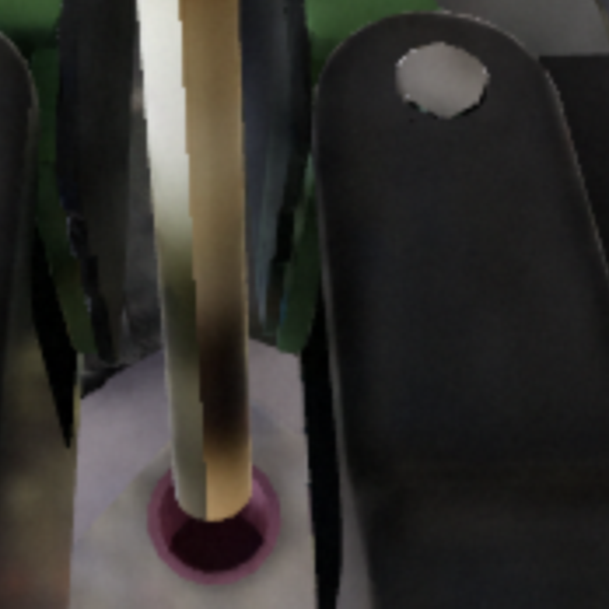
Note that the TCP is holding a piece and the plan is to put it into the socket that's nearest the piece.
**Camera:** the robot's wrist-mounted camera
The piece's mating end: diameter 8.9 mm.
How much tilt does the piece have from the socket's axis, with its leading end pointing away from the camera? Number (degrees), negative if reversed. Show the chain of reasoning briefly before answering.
If it were straight, the piece would be seen about 23° from end-on
It's seen about 40° from end-on
Its tail end leans 40 - 23 = 17° further from the camera, so its leading end points nearer to the camera
Answer: -17
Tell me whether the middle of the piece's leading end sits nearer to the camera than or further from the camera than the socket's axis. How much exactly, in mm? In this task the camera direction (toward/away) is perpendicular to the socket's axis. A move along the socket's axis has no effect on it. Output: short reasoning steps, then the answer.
Leading end at (213, 488), socket at (214, 515)
Gap along the axis ≈ 7.8 mm
Pushed straight in, it lands at (215, 515)
Its miss has a component of 0.3 px further from the camera
Scale that way ≈ 8.36 px/mm
Offset = 0.3 / 8.36 = 0.0 mm
Answer: 0.0 mm
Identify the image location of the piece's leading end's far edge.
(210, 457)
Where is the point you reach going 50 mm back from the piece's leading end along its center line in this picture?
(195, 124)
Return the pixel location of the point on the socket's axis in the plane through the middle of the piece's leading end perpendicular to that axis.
(212, 488)
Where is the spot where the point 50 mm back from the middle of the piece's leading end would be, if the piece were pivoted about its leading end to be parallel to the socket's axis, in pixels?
(195, 241)
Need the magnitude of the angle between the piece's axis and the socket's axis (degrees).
17°
